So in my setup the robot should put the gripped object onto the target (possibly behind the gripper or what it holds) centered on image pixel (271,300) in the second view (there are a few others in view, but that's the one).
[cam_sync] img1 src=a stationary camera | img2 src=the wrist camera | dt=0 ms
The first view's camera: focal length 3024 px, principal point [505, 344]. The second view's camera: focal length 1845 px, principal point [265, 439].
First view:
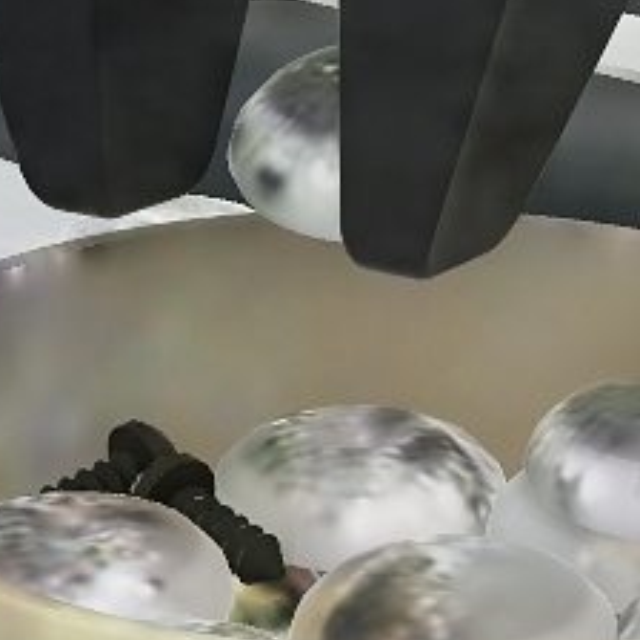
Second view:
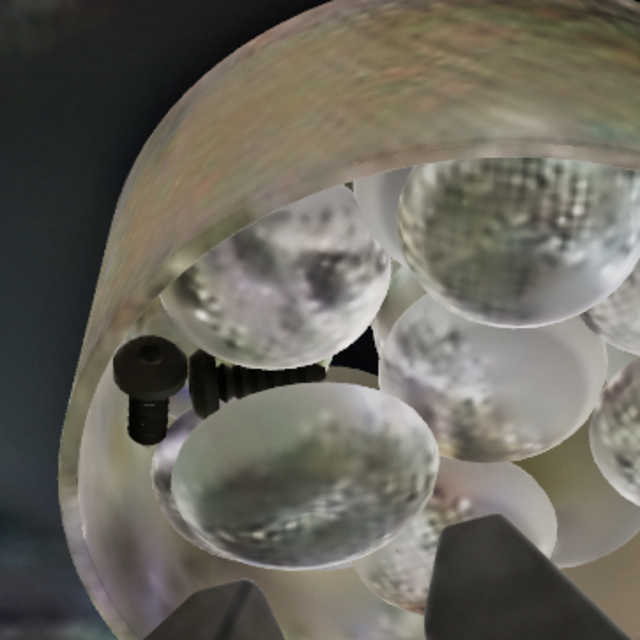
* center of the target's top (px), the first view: [361, 433]
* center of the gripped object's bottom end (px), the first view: [388, 160]
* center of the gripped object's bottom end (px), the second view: [303, 462]
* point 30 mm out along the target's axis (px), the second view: [263, 638]
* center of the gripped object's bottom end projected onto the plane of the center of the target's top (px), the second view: [303, 307]
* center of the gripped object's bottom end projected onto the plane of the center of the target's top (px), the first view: [381, 447]

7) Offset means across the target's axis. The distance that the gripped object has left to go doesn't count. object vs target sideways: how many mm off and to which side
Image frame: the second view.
2.1 mm, right

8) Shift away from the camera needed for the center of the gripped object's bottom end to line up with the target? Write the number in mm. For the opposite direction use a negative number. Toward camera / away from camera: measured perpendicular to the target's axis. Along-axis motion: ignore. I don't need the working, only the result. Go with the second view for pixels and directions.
-0.6

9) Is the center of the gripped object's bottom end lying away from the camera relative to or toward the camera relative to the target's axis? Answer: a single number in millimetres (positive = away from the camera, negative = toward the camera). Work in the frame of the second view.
0.6

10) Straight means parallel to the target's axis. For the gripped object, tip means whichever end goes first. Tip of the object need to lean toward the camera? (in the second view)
No

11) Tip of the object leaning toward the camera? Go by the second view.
Yes

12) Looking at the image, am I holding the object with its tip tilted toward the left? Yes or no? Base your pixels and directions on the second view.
Yes

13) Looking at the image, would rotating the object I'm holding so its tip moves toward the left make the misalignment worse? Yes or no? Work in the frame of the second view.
Yes
